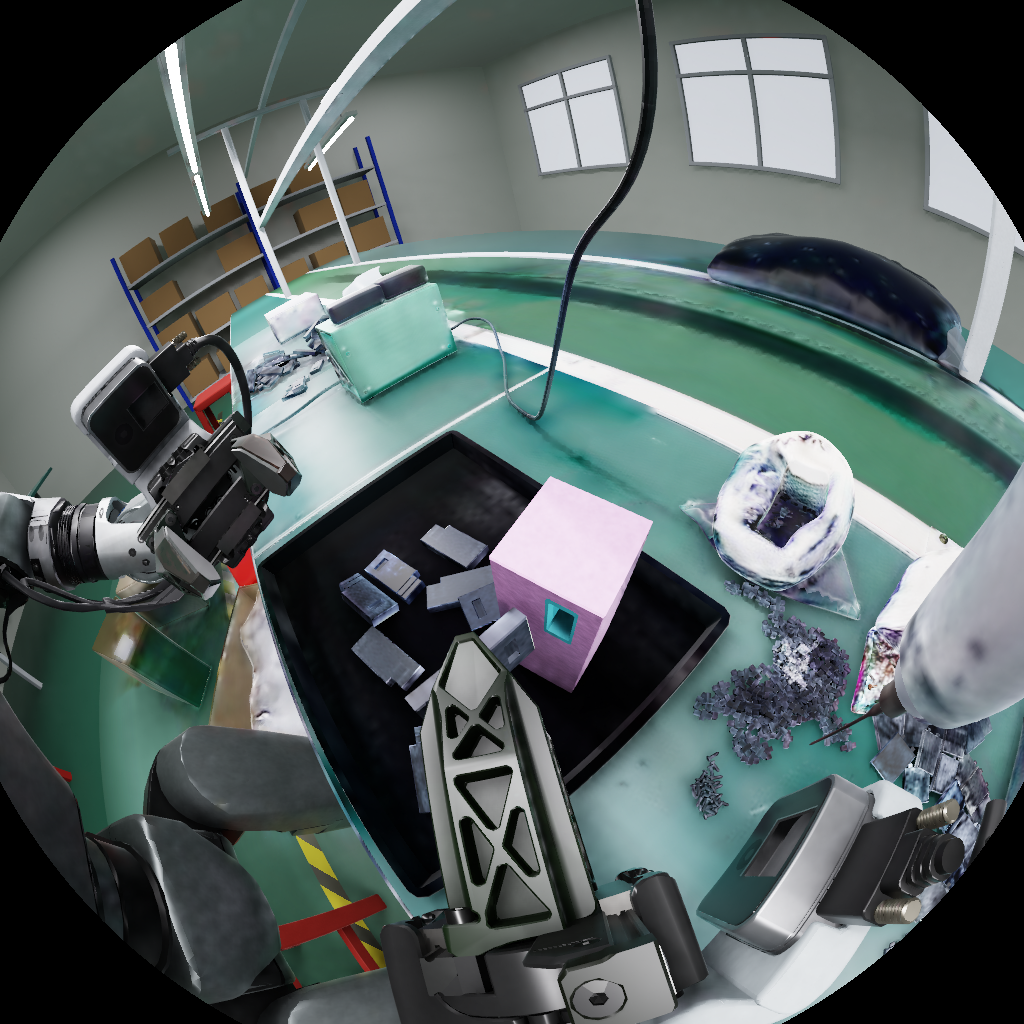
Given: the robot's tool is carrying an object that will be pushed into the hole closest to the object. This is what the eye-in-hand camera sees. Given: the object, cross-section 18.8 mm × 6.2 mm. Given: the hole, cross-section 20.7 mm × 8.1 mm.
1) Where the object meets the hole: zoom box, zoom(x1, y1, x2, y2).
zoom(370, 560, 600, 790)
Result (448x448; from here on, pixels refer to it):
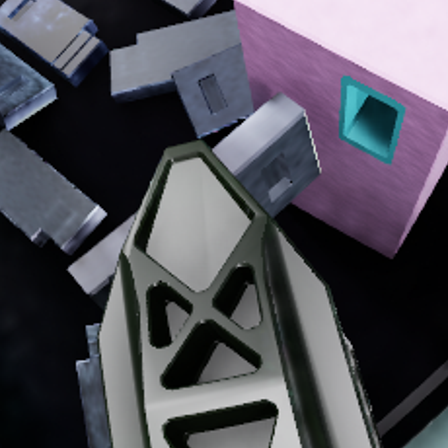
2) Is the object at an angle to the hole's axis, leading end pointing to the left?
No
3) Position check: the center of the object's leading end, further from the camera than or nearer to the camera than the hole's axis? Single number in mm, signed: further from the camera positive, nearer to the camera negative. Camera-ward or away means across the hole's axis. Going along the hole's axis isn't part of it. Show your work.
Leading end at (301, 133), hole at (368, 124)
Gap along the axis ≈ 4.1 mm
Pushed straight in, it lands at (315, 113)
Its miss has a component of 19.5 px further from the camera
Scale that way ≈ 2.13 px/mm
Offset = 19.5 / 2.13 = 9.2 mm
So: 9.2
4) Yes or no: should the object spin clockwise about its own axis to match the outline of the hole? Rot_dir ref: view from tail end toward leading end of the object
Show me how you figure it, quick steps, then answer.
Across its leading end, its midline runs from (288, 123) to (315, 144)
Matched to the hole, that would run from (288, 121) to (315, 146)
So it's rolled about 14° anticlockwise
So: Yes
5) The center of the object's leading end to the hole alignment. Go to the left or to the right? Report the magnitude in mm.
8.0 mm right
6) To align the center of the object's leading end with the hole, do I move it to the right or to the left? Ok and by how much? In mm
8.0 mm right
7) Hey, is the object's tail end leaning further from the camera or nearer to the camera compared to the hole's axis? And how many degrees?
1 degree nearer
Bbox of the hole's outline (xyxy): [343, 83, 398, 158]
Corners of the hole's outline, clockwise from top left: (347, 83), (398, 110), (386, 158), (343, 135)
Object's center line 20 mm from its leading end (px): (208, 215)
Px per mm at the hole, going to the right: 6.6
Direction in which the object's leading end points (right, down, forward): [0.72, -0.54, 0.45]
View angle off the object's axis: 73 degrees
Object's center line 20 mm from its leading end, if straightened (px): (232, 236)
